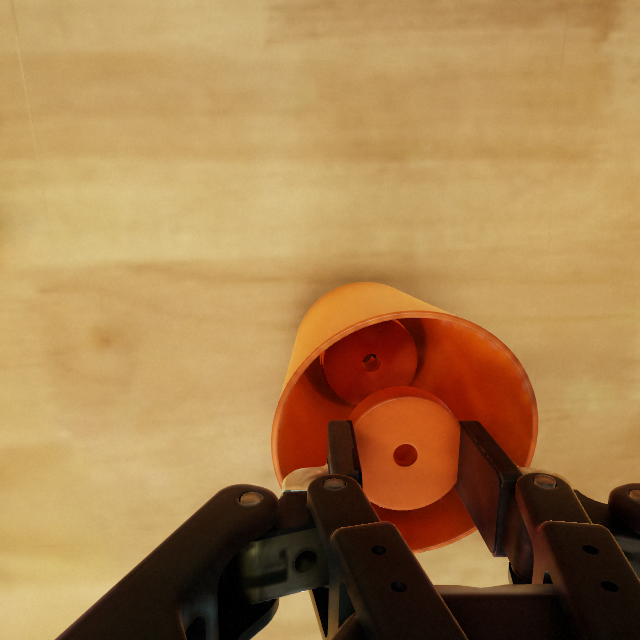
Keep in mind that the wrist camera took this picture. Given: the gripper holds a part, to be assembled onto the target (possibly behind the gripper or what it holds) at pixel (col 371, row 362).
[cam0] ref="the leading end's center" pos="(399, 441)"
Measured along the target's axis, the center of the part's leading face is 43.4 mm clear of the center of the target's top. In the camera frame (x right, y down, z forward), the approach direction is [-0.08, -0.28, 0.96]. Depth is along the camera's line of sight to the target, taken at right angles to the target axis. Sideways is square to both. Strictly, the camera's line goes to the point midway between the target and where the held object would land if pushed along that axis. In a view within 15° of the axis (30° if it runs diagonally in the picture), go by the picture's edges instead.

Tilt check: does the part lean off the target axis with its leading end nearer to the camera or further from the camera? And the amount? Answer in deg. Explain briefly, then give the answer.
If it were straight, the part would be seen about 31° from end-on
It's seen about 26° from end-on
Its rear end leans 31 - 26 = 5° nearer to the camera, so its leading end points further from the camera
Answer: further, 5°
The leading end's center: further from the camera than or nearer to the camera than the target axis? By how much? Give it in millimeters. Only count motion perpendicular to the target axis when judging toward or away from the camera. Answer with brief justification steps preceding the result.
Leading end at (399, 441), target at (371, 362)
Gap along the axis ≈ 43.4 mm
Pushed straight on, it lands at (375, 386)
Its miss has a component of 23.7 px further from the camera
Scale that way ≈ 2.36 px/mm
Offset = 23.7 / 2.36 = 10.0 mm
Answer: further, 10.0 mm
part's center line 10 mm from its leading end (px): (405, 455)
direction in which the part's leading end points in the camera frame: [-0.03, -0.20, 0.98]
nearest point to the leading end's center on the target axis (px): (394, 412)
